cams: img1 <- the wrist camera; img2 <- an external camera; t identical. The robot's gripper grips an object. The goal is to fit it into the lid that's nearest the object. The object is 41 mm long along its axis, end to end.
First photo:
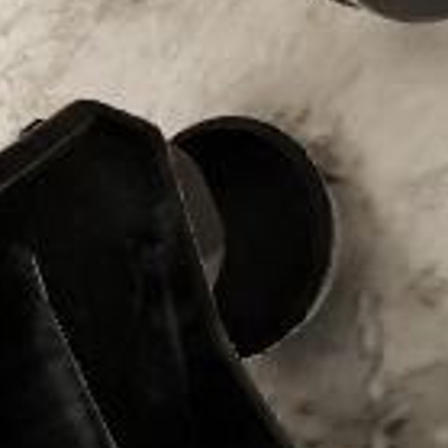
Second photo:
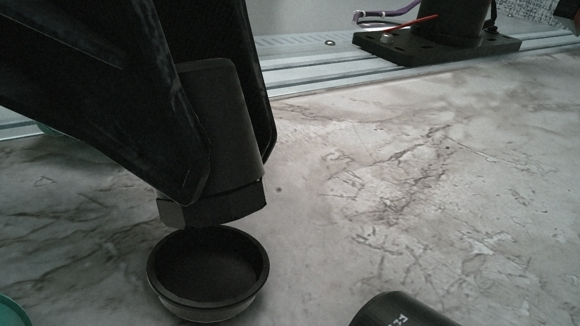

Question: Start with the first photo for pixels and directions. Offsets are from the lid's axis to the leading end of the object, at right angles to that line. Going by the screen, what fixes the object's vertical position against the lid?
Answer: Bring it higher
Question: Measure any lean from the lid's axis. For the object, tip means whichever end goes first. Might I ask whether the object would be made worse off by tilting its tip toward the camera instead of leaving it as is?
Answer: No
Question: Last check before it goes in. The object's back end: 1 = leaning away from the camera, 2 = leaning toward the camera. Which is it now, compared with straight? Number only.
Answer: 2
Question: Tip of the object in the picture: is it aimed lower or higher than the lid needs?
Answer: higher
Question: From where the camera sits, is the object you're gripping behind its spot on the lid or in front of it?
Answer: Behind
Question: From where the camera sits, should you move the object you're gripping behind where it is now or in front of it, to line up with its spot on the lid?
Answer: In front
